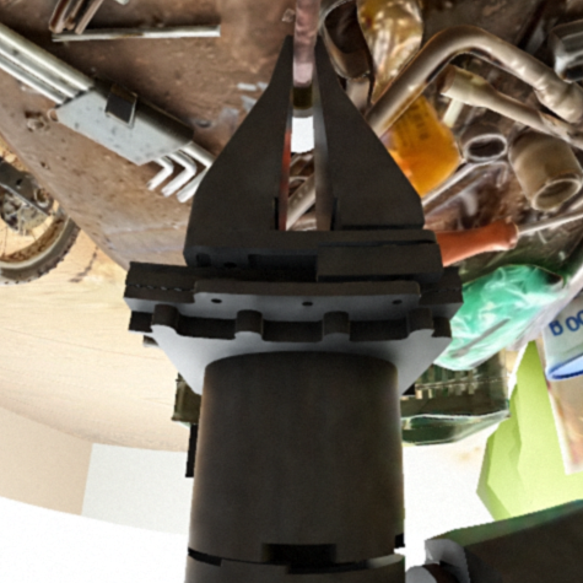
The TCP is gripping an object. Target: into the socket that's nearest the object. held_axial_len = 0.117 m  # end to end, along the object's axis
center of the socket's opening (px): (300, 92)
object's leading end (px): (301, 80)
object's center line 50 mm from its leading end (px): (305, 20)
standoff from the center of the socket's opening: 2 mm
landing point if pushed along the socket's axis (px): (301, 82)
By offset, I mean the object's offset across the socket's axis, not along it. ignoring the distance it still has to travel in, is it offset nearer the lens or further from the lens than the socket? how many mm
further from the lens, 5 mm
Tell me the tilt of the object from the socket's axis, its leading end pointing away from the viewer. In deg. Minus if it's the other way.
4
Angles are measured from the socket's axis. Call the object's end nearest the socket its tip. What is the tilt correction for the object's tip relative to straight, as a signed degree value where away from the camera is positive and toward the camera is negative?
-4°
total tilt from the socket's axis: 4°
